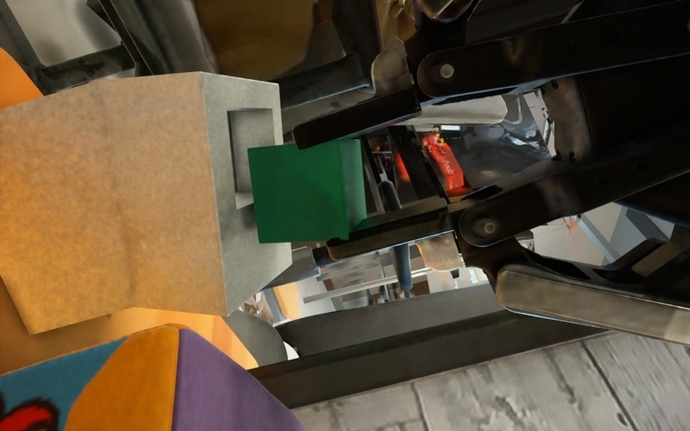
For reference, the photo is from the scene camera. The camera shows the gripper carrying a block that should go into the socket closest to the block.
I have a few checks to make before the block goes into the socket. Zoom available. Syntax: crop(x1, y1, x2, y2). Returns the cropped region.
crop(160, 90, 430, 360)
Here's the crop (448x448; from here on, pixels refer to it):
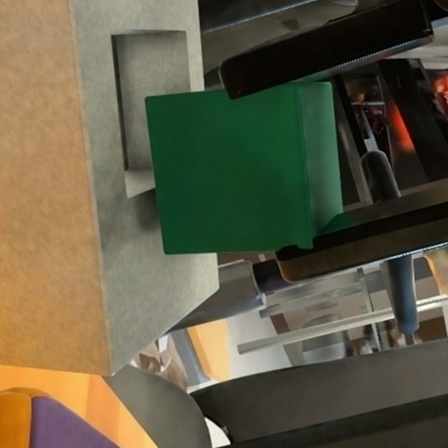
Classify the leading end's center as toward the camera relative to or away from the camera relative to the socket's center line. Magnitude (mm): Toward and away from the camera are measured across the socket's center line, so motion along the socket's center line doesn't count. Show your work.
Leading end at (184, 168), socket at (158, 108)
Gap along the axis ≈ 4.7 mm
Pushed straight in, it lands at (163, 168)
Its miss has a component of 3.0 px away from the camera
Scale that way ≈ 2.39 px/mm
Offset = 3.0 / 2.39 = 1.3 mm
Final answer: away, 1.3 mm
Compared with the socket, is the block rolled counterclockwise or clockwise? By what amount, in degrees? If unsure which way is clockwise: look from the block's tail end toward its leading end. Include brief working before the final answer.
Across its leading end, its midline runs from (175, 95) to (193, 239)
Matched to the socket, that would run from (173, 95) to (194, 238)
So it's rolled about 3° clockwise
Final answer: clockwise, 3 deg
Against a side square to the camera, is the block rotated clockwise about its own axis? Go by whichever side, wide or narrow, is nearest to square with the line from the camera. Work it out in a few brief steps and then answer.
Across its leading end, its midline runs from (175, 95) to (193, 239)
Square to the camera, that would run from (177, 95) to (190, 240)
So it's rolled about 4° counterclockwise
Final answer: no
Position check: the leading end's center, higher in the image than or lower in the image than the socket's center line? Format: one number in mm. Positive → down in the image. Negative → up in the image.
12.3
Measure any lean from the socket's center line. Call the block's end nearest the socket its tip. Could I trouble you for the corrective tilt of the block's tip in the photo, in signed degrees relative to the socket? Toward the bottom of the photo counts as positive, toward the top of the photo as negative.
-4°
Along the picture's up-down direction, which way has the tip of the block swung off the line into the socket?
Downward
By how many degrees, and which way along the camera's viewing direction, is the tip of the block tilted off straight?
3° toward the camera
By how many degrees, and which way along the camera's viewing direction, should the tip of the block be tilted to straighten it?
3° away from the camera
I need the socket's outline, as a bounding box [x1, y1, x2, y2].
[109, 27, 197, 198]
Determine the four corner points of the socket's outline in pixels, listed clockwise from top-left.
(109, 27), (186, 30), (197, 170), (127, 198)
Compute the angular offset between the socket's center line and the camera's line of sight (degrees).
61 deg
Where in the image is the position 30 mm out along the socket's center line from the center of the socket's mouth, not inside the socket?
(300, 105)
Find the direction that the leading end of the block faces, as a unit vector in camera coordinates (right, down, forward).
[-0.97, 0.06, 0.25]
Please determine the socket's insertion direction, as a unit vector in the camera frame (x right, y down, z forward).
[-0.96, -0.02, 0.29]
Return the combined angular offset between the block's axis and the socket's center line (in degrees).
5 deg
